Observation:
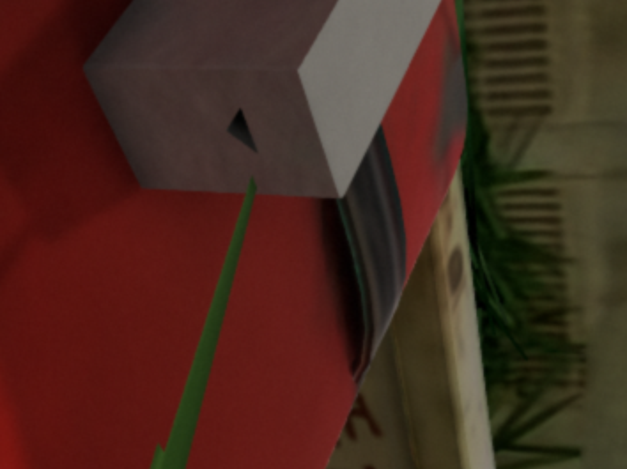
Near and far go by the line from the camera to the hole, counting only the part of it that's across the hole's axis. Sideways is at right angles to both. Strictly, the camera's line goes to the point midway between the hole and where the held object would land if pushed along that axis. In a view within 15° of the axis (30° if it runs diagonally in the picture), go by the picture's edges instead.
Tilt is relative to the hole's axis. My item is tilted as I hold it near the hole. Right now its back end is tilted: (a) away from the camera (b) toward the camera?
b

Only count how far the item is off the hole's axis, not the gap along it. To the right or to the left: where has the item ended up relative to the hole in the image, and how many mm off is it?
To the right, 4.2 mm

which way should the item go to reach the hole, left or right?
left

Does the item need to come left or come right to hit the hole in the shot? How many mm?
Left, 4.2 mm

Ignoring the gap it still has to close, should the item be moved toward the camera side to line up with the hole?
Yes

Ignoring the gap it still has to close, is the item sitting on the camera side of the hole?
No

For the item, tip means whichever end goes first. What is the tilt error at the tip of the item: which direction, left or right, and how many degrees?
Left, 9°
